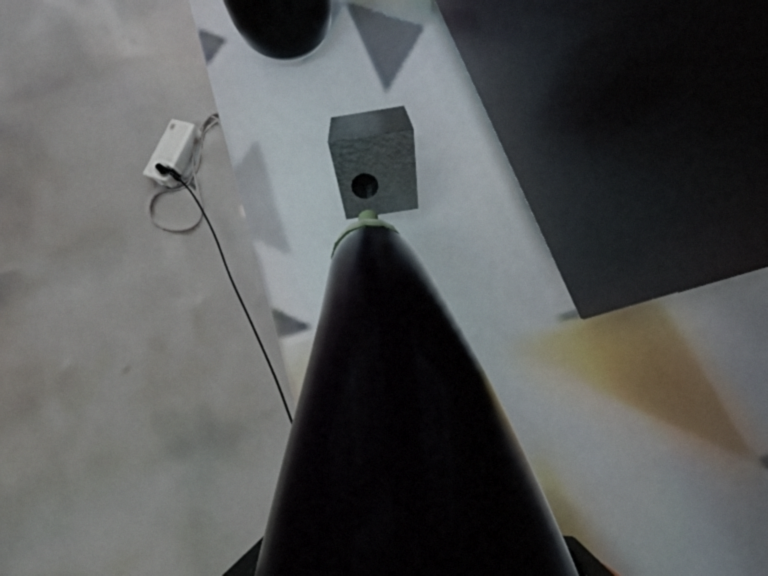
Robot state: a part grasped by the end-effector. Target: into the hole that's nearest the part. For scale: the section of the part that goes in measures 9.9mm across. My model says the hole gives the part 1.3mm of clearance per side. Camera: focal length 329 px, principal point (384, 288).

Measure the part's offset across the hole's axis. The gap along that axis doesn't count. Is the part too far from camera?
Yes
